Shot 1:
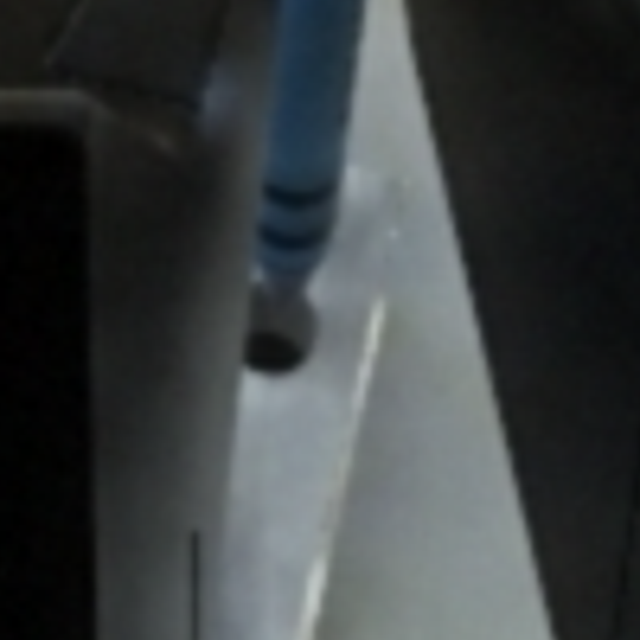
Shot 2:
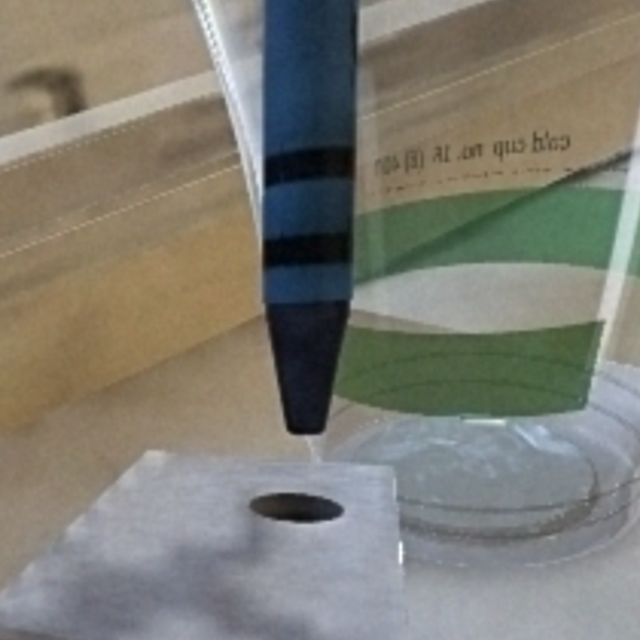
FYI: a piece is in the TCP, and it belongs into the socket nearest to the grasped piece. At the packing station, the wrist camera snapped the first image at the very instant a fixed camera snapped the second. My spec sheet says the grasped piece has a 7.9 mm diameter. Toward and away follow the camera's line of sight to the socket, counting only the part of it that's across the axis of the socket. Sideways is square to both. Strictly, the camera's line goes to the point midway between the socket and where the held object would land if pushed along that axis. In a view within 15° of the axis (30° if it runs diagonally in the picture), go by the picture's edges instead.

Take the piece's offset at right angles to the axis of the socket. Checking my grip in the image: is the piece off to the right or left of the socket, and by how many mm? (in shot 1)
Right, 0.7 mm

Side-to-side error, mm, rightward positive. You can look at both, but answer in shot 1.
0.7 mm

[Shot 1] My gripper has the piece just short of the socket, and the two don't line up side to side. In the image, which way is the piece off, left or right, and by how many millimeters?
Right, 0.7 mm

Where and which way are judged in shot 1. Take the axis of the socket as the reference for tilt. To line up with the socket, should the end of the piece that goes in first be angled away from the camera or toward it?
away

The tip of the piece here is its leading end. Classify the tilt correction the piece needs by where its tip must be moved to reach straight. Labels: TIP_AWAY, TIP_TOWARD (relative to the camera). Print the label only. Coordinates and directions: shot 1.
TIP_AWAY
